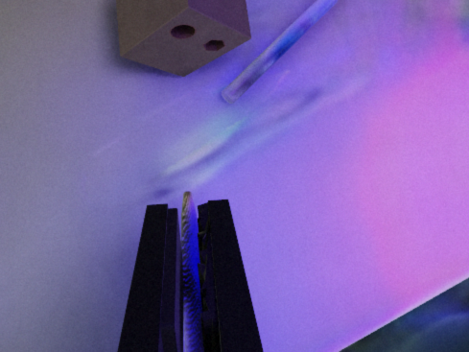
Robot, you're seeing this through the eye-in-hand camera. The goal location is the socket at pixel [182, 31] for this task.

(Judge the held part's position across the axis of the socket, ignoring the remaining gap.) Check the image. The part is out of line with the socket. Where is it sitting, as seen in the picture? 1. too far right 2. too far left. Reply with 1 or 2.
2

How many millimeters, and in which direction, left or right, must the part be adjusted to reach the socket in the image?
5.0 mm, right

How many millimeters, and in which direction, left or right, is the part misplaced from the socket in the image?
5.0 mm, left

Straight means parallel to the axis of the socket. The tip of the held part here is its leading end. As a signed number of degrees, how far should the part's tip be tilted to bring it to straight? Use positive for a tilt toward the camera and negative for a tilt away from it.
+21.6°

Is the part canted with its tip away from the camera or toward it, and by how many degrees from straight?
Tip away from the camera, 21.6°

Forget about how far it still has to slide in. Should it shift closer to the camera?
Yes

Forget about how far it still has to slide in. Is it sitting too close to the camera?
No

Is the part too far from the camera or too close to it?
Too far from the camera, by 4.9 mm.
